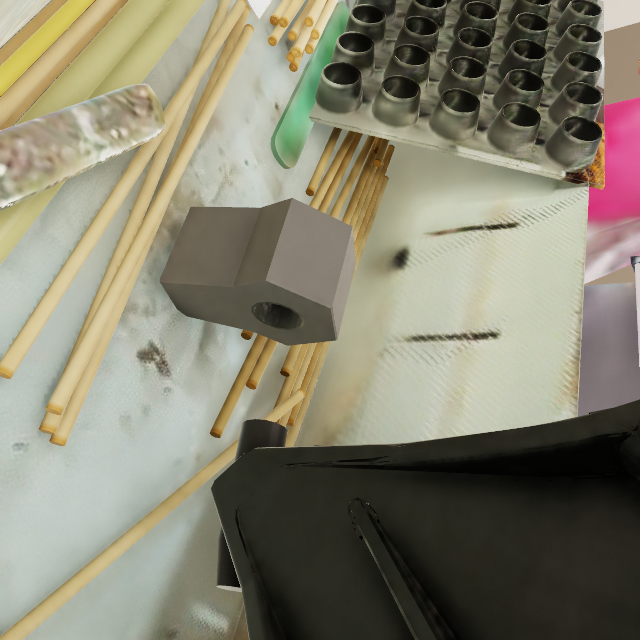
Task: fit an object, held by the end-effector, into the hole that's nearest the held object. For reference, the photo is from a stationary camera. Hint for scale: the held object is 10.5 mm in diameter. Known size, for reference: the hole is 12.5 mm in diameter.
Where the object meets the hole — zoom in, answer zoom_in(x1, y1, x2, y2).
zoom_in(170, 220, 410, 460)
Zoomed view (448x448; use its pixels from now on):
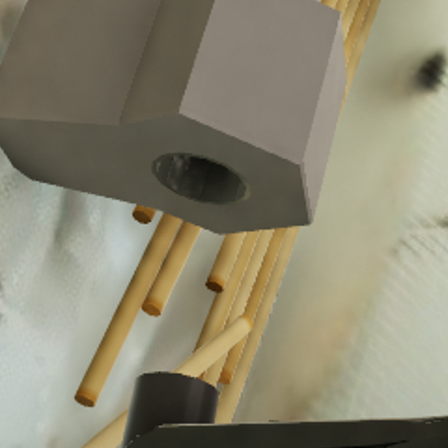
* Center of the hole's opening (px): (201, 180)
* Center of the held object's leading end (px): (176, 389)
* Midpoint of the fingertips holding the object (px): (199, 439)
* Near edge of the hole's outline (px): (206, 159)
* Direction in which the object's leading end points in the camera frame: [0.12, -0.84, 0.52]
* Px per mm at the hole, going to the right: 7.5
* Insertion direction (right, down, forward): [0.23, -0.86, 0.45]

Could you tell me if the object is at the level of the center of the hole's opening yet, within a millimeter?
No
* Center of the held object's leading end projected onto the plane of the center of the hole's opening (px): (234, 186)

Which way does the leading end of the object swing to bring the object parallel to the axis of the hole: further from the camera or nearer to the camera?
Nearer

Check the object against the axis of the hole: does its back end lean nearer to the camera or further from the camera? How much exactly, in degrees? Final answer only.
5 degrees nearer

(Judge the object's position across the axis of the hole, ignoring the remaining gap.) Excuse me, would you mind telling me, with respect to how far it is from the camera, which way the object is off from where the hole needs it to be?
Too near the camera

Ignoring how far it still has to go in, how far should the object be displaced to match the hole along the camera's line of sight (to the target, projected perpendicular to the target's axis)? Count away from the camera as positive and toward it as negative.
+1.0 mm
